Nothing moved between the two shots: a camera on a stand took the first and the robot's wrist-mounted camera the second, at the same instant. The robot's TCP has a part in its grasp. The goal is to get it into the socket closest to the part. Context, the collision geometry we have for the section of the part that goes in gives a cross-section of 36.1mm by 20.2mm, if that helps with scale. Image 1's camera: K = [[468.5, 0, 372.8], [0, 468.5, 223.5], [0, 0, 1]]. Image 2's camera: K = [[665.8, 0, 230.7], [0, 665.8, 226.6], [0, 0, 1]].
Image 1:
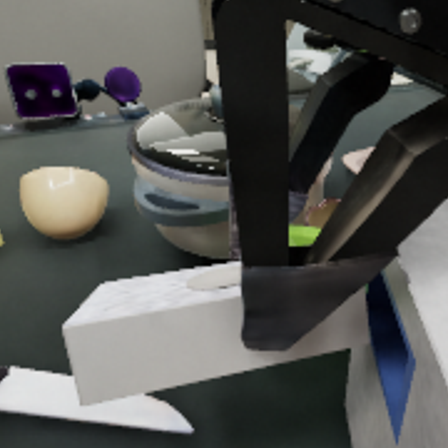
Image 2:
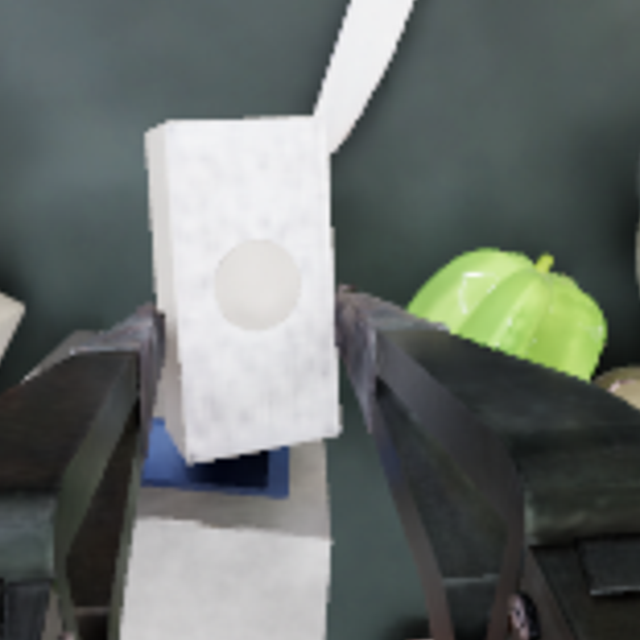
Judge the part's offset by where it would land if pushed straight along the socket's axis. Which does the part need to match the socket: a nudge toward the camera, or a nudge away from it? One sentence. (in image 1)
It needs a nudge toward the camera.

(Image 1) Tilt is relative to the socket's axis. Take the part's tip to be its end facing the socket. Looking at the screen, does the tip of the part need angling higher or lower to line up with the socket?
Lower

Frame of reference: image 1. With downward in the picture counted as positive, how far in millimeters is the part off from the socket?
-12 mm

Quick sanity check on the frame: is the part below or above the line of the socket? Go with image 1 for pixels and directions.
Above

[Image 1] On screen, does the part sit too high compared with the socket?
Yes
